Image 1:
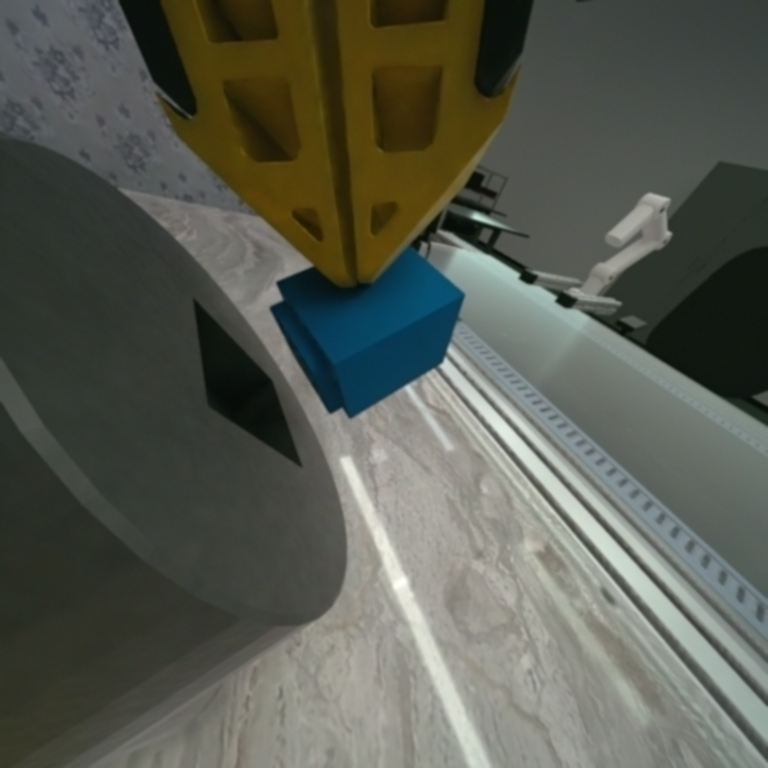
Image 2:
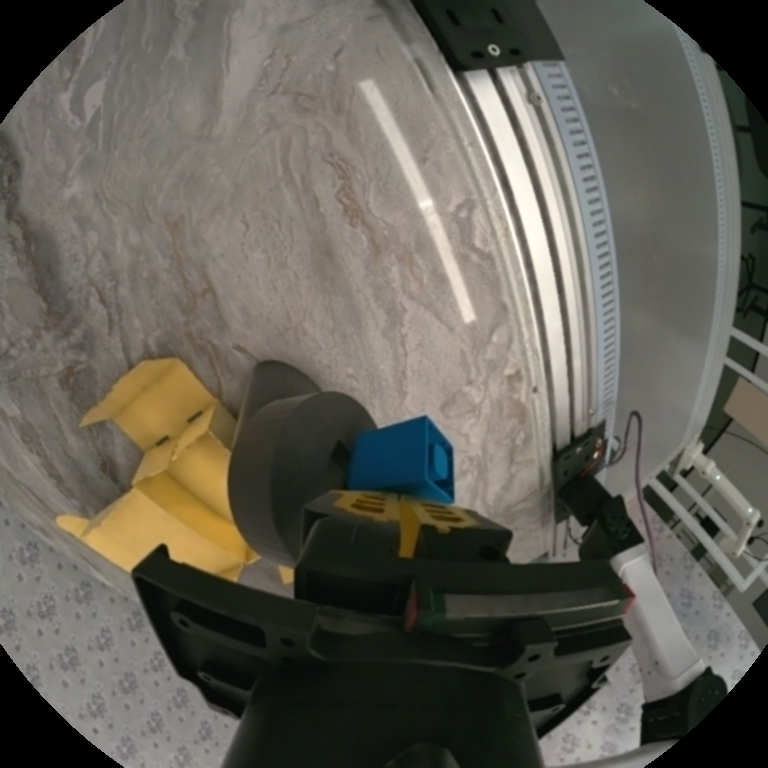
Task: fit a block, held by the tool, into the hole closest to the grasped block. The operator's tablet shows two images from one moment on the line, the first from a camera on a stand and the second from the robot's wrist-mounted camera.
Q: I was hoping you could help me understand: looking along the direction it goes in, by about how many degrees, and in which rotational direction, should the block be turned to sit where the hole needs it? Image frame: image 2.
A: 9° clockwise
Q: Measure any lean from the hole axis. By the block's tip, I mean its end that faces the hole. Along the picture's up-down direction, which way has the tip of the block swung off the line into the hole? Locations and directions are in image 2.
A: Downward
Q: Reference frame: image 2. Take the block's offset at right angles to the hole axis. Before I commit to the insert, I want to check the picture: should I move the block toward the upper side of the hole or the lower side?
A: Move it toward the lower side in the picture.
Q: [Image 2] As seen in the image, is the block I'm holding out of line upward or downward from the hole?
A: upward
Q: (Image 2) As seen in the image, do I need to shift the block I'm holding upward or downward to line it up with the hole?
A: downward
